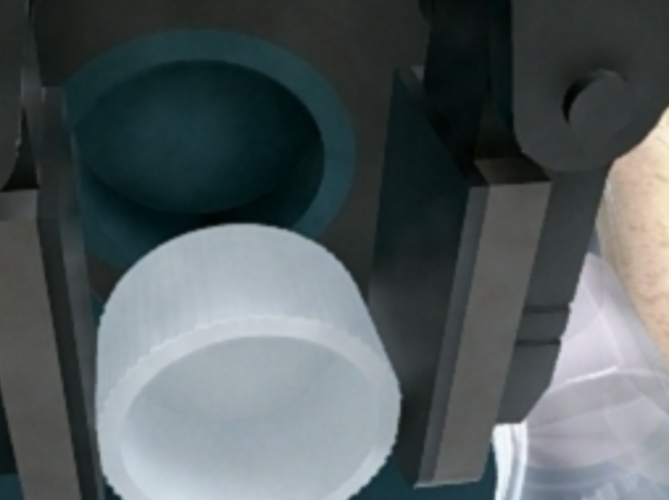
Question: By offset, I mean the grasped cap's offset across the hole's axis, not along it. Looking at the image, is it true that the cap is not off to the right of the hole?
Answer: No

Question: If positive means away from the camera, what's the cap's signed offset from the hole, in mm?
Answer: +4.6 mm

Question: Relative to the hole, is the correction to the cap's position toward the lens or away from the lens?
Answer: Toward the lens

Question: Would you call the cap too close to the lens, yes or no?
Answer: No

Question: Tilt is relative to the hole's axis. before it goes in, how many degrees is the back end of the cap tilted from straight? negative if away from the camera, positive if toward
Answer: +9°

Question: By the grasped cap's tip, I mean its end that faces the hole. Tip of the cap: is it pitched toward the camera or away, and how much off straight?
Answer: Away, 9°

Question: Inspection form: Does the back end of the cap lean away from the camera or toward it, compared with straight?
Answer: The back end leans 9° toward the camera.

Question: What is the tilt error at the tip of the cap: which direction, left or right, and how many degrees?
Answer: Left, 4°

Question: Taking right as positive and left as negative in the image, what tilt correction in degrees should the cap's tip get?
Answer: 4°

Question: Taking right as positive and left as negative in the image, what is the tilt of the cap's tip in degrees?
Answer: -4°
